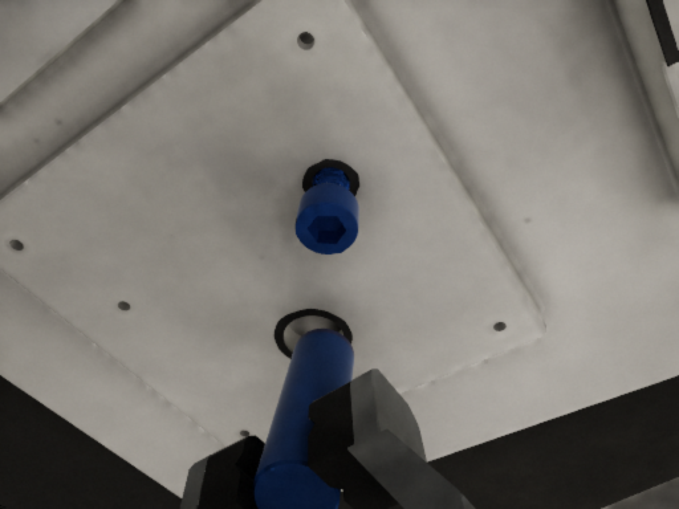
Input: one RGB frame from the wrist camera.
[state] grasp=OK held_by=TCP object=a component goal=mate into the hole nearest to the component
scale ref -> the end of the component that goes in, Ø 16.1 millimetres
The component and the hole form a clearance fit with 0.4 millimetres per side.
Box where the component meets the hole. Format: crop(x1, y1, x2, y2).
crop(160, 209, 460, 509)
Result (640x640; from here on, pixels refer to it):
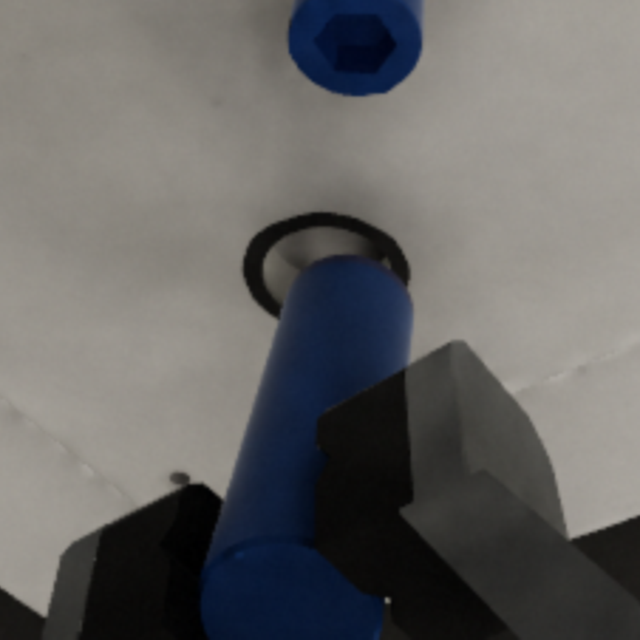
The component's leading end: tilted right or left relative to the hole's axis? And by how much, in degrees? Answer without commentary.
4 degrees right
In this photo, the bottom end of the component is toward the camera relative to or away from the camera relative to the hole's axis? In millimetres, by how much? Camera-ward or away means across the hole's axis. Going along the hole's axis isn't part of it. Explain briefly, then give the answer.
Leading end at (349, 310), hole at (327, 275)
Gap along the axis ≈ 9.1 mm
Pushed straight in, it lands at (353, 258)
Its miss has a component of 18.8 px toward the camera
Scale that way ≈ 5.51 px/mm
Offset = 18.8 / 5.51 = 3.4 mm
Answer: 3.4 mm toward
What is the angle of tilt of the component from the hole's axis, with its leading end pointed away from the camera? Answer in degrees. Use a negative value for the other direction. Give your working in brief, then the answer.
If it were straight, the component would be seen about 46° from end-on
It's seen about 31° from end-on
Its back end leans 46 - 31 = 15° toward the camera, so its leading end points away from the camera
Answer: +15
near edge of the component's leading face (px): (356, 252)
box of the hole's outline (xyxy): [262, 227, 391, 320]
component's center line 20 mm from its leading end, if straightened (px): (339, 443)
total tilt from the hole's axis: 17 degrees
